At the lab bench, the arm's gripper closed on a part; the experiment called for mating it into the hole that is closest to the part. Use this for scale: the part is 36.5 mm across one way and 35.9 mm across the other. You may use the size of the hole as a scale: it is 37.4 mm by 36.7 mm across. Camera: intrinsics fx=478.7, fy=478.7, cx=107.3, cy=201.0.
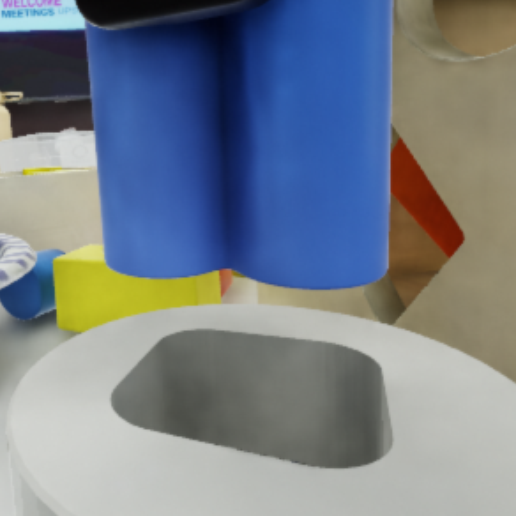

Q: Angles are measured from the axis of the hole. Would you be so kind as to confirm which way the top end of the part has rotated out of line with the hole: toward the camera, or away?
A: Toward
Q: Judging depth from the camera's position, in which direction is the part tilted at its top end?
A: Toward the camera's position
